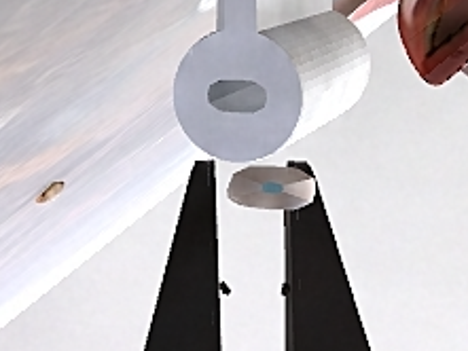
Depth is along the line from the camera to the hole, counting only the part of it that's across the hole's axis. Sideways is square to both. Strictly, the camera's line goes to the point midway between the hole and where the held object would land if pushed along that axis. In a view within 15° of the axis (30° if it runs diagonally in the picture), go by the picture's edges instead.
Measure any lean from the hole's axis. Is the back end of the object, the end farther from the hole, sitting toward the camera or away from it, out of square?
Toward the camera
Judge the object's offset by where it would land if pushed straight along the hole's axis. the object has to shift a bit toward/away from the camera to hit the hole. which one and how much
away, 4.5 mm
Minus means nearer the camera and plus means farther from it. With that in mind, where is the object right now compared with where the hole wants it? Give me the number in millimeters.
-4.5 mm
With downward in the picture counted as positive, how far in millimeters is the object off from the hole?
+7.9 mm
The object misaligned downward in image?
Yes
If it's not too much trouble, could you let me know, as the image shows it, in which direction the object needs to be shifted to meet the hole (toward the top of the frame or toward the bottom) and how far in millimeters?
Toward the top of the frame, 7.9 mm
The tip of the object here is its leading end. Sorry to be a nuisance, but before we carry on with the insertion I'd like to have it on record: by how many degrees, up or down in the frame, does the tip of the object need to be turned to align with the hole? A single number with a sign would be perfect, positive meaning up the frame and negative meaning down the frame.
+2°
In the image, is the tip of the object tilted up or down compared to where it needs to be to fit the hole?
down
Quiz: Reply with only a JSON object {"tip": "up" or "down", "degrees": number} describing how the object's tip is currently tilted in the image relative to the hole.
{"tip": "down", "degrees": 2}
